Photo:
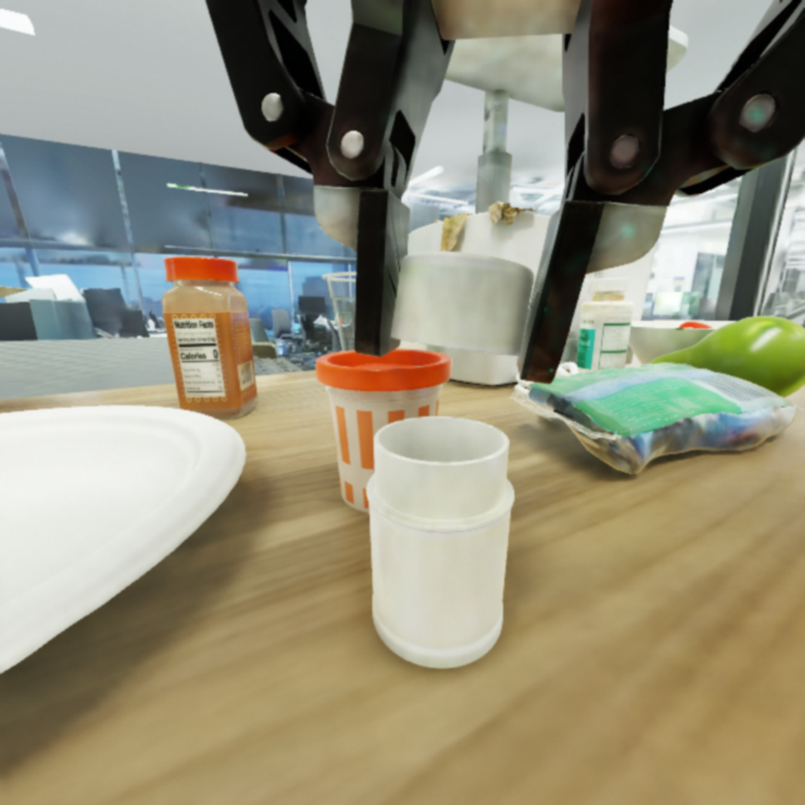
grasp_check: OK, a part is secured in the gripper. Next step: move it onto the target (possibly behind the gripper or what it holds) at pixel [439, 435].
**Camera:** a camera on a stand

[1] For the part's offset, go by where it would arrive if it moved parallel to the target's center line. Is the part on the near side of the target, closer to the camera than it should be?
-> No
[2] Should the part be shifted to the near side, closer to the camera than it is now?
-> Yes
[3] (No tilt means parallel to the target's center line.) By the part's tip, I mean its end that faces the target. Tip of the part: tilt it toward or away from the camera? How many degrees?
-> Away, 4.3°
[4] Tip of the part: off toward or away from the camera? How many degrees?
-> Toward, 4.3°
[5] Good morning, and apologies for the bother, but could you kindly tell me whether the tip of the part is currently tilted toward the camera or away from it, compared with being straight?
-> Toward
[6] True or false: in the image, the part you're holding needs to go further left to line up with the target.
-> True
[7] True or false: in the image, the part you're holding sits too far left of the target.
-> False
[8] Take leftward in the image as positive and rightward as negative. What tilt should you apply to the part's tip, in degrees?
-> -8.3°
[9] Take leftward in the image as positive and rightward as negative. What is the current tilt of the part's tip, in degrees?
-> 8.3°
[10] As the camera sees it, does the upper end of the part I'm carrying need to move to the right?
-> No
